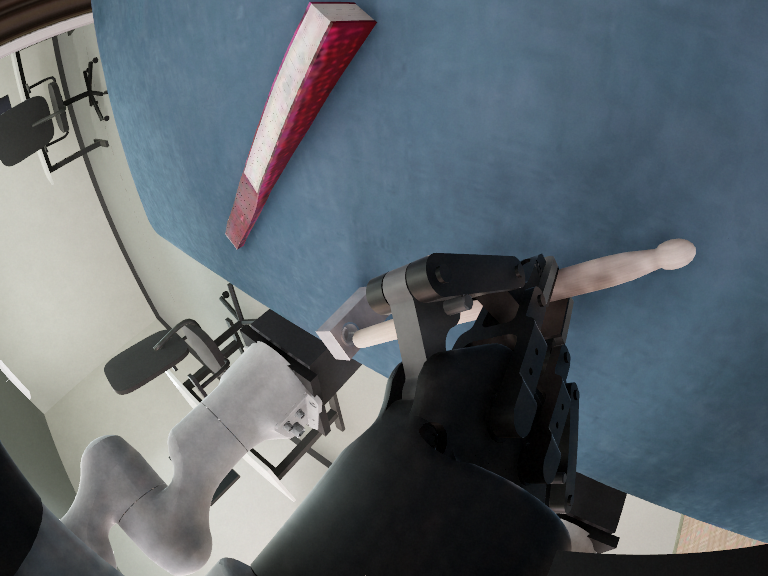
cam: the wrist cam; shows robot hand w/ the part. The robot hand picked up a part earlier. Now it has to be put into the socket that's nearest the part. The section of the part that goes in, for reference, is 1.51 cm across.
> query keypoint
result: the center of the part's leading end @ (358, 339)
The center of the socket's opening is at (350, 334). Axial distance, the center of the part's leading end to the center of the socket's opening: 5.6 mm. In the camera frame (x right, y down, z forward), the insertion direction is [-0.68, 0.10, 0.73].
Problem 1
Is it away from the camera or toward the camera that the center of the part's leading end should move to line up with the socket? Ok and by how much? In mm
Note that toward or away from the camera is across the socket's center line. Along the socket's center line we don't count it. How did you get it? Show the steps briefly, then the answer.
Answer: Leading end at (358, 339), socket at (350, 334)
Gap along the axis ≈ 5.6 mm
Pushed straight in, it lands at (354, 339)
Its miss has a component of 3.9 px away from the camera
Scale that way ≈ 0.96 px/mm
Offset = 3.9 / 0.96 = 4.1 mm
Answer: toward, 4.1 mm
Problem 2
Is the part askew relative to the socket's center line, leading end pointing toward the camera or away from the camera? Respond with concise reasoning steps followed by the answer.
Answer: If it were straight, the part would be seen about 39° from end-on
It's seen about 37° from end-on
Its tail end leans 39 - 37 = 2° toward the camera, so its leading end points away from the camera
Answer: away
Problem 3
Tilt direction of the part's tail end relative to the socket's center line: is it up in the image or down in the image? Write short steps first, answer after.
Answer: Leading end at (358, 339)
50 mm back along its center line: (400, 329)
If it were straight, that would be at (403, 339)
The difference has a component of 10.4 px up in the image
At about 1.41 px/mm, that's 10.4 / 1.41 = 7.4 mm
Its tail end leans asin(7.4 / 50) = 9° that way, so its leading end points down in the image
Answer: up
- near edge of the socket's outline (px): (342, 334)
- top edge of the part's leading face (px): (358, 331)
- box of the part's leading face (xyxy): [351, 331, 365, 348]
